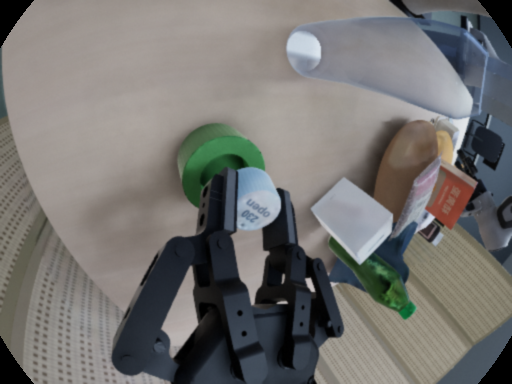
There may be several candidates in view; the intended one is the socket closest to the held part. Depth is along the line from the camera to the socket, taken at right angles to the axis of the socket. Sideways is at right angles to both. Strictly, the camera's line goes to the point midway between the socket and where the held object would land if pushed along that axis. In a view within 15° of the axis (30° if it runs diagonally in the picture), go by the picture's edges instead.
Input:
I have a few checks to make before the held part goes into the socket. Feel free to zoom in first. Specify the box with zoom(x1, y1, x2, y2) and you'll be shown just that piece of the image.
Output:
zoom(160, 110, 280, 230)
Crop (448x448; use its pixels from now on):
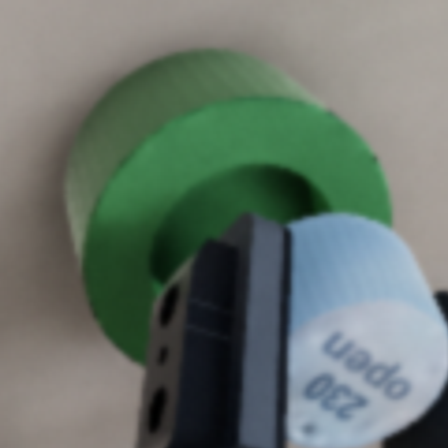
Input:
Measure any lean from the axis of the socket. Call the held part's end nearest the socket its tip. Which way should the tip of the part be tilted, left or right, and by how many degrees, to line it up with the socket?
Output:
Left, 10 degrees
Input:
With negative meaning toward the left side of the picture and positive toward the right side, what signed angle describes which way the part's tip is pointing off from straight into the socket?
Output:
+10°
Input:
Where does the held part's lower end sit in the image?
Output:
(322, 294)
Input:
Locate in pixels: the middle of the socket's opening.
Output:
(246, 254)
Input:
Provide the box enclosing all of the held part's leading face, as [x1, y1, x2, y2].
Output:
[226, 210, 414, 366]
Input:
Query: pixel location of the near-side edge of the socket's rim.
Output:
(196, 183)
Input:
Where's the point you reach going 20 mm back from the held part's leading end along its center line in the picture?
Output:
(352, 372)
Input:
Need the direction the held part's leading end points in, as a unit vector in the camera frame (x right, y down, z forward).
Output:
[-0.27, -0.61, 0.74]
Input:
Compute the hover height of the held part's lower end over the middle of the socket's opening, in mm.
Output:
21.5 mm
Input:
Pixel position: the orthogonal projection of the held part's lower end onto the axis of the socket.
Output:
(283, 313)
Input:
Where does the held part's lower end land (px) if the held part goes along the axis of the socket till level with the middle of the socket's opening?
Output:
(281, 238)
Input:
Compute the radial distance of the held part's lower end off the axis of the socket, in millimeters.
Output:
7.6 mm
